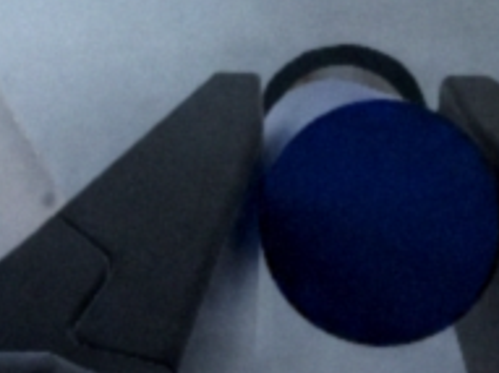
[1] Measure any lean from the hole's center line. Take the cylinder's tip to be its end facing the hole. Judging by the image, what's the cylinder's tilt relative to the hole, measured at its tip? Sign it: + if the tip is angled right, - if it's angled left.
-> -2°
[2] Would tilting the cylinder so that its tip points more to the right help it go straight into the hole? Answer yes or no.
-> yes
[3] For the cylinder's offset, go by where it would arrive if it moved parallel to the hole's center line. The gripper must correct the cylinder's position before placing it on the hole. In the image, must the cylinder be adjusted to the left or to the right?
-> To the right
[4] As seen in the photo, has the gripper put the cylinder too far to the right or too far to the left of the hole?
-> It has put it too far to the left.
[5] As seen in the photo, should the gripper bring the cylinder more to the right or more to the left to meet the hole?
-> It should bring it more to the right.
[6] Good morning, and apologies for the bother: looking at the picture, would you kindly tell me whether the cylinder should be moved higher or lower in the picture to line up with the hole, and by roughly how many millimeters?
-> Lower, by 1.0 mm
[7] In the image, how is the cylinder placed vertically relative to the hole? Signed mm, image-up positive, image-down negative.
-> +1.0 mm
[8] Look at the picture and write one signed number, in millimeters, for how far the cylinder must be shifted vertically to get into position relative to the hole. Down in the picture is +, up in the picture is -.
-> +1.0 mm
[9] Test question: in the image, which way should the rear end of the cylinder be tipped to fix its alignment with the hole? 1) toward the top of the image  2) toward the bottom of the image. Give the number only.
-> 2
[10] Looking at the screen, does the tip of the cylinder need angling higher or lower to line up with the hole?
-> Higher
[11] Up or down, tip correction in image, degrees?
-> Up 5°
